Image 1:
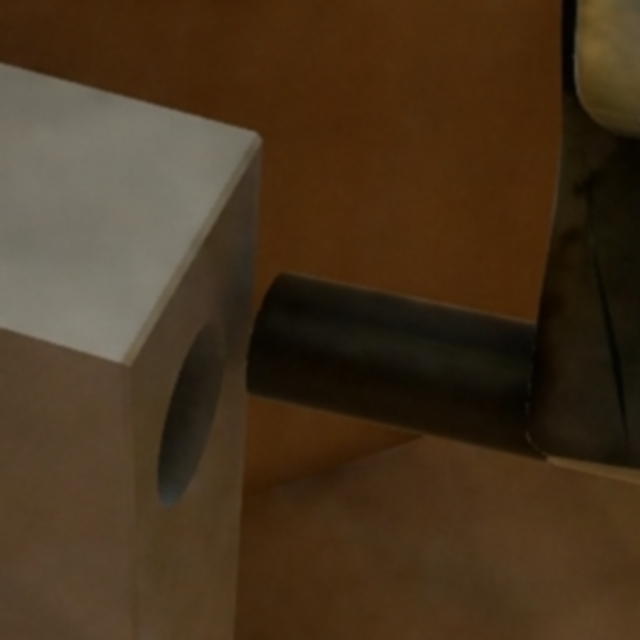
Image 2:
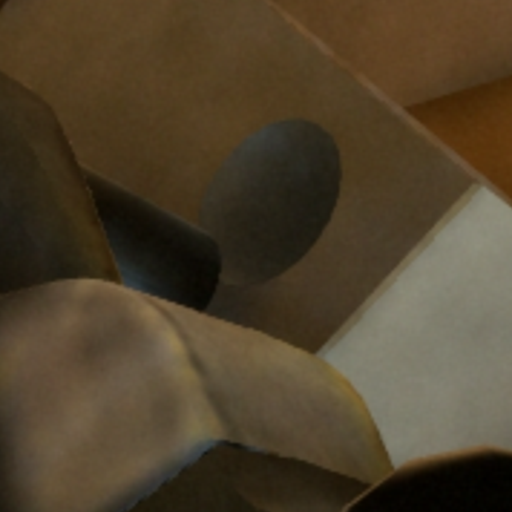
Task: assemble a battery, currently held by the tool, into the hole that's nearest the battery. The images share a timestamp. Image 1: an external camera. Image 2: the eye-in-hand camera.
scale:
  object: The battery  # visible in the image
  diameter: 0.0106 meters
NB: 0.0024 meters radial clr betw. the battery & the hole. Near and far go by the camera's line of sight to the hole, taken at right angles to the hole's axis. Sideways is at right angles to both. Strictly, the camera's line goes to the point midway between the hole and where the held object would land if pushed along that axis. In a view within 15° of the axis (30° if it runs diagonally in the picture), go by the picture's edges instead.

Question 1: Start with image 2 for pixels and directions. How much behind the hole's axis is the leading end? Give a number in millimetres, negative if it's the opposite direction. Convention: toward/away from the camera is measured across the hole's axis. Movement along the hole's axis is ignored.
1.5
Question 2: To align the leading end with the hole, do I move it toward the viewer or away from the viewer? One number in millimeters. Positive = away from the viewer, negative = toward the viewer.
-1.5
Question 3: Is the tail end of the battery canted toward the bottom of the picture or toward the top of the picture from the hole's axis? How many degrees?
1.4 deg down
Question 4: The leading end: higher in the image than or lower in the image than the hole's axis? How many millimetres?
10.0 mm lower
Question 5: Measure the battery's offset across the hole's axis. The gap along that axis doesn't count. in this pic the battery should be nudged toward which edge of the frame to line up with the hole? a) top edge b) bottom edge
a
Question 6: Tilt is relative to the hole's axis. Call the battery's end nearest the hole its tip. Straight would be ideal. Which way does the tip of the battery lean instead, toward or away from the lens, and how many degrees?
Away from the lens, 3.9°
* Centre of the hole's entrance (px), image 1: (192, 414)
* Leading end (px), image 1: (262, 333)
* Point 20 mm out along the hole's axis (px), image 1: (427, 484)
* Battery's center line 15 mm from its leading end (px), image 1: (435, 371)
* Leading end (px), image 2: (175, 285)
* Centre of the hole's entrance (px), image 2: (265, 201)
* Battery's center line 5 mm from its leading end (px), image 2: (137, 265)
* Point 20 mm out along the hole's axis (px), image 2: (100, 93)
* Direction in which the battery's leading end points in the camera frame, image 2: [0.71, 0.34, 0.62]
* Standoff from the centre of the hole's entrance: 2.4 mm
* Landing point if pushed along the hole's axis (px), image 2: (194, 295)
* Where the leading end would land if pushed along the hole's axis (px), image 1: (235, 325)
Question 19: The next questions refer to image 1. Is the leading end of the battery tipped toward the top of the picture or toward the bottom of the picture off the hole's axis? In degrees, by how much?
3.3 deg down
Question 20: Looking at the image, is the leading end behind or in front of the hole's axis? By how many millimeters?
6.5 mm behind
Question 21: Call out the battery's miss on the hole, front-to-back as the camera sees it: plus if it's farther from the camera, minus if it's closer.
+6.5 mm
